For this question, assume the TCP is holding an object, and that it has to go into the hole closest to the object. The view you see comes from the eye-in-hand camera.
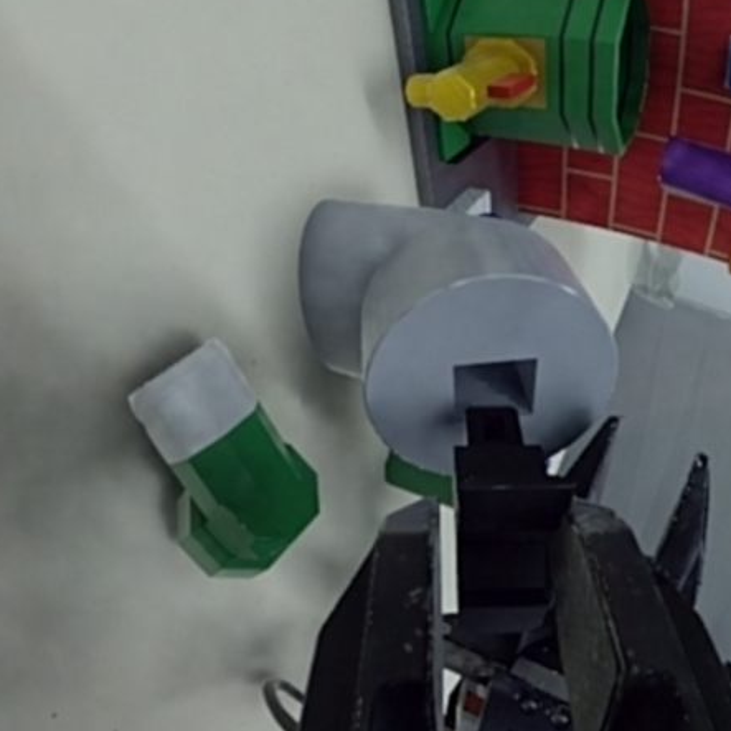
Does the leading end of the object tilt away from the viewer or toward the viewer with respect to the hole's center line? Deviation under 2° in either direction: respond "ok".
Away
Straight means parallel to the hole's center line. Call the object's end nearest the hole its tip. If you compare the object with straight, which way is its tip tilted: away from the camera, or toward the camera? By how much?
Away from the camera, 4.9 degrees
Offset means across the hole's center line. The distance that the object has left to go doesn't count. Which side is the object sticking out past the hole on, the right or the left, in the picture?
left
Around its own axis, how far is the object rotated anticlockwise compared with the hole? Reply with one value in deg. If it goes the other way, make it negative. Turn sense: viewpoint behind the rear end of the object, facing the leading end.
-2.0
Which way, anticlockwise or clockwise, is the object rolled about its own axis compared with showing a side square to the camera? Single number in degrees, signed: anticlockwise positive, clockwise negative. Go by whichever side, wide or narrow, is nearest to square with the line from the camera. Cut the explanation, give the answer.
-8.2
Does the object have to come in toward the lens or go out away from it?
in
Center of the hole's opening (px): (495, 391)
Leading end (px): (489, 418)
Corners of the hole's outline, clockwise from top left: (452, 365), (538, 357), (532, 414), (454, 423)
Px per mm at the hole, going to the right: 4.3
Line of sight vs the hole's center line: 40.9°
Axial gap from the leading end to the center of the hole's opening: 3.6 mm
